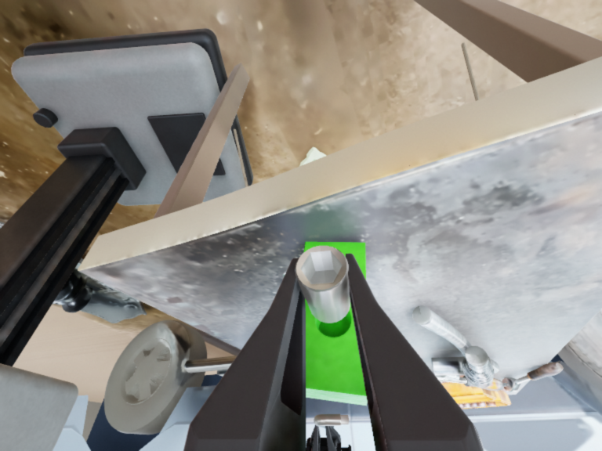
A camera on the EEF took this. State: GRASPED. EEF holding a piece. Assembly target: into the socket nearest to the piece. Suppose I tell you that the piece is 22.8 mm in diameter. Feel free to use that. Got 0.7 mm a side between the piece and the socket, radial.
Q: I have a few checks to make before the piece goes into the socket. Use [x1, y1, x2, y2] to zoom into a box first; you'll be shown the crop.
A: [260, 240, 400, 380]
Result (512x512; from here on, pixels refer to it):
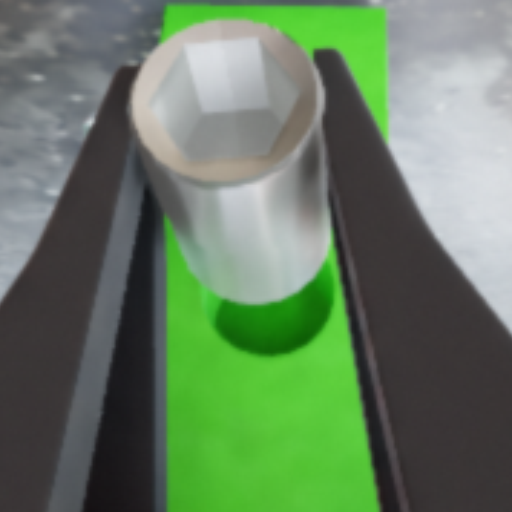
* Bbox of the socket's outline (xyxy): [199, 223, 334, 356]
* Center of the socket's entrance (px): (266, 286)

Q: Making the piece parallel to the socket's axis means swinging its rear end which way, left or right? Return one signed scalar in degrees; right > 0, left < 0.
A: 1
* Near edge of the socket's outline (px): (279, 355)
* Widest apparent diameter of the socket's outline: 136 px
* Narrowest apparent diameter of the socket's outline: 132 px
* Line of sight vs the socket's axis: 21°

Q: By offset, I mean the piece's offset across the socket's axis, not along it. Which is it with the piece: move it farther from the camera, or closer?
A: Move it farther from the camera, 7.1 mm.

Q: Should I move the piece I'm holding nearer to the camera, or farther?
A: I should move it farther.

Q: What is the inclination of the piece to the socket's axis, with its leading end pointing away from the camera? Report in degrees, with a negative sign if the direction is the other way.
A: 0

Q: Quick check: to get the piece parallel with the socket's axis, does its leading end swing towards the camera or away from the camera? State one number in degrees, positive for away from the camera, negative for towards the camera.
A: 0
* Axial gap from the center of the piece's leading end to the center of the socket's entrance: 40.4 mm
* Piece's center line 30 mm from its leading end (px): (231, 129)
